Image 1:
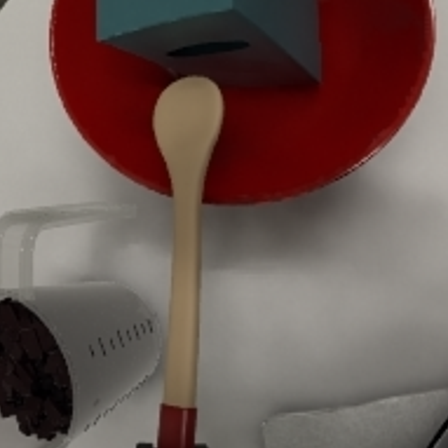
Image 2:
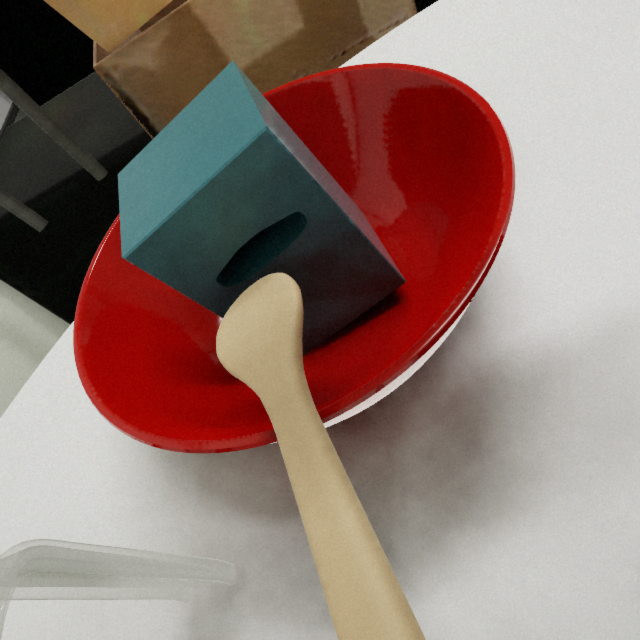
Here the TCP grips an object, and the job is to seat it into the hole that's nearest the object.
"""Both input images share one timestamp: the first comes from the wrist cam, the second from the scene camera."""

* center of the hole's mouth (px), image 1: (206, 48)
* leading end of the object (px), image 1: (186, 79)
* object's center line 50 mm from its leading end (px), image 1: (187, 205)
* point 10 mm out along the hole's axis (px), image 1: (206, 73)
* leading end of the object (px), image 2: (247, 293)
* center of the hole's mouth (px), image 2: (260, 250)
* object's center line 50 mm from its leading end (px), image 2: (291, 409)
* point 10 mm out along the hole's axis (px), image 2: (268, 271)
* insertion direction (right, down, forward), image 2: [-0.30, -0.70, 0.65]
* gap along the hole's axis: 11.0 mm
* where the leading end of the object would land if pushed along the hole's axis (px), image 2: (239, 270)
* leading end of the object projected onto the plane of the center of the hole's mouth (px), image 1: (186, 52)

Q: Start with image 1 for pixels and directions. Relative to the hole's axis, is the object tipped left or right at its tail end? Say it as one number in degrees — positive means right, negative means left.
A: +2

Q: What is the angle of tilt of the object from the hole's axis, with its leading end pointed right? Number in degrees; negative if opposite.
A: -2

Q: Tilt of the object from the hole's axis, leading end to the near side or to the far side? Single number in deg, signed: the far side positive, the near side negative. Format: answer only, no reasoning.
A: +13

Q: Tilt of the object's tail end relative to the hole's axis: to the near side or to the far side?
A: near side

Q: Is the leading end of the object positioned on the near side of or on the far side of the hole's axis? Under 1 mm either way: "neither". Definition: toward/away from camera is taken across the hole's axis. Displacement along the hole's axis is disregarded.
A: far side

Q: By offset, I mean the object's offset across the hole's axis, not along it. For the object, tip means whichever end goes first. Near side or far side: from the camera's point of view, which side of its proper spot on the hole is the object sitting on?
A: Far side

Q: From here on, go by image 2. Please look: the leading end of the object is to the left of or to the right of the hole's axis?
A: left

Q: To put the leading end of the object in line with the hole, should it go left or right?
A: right
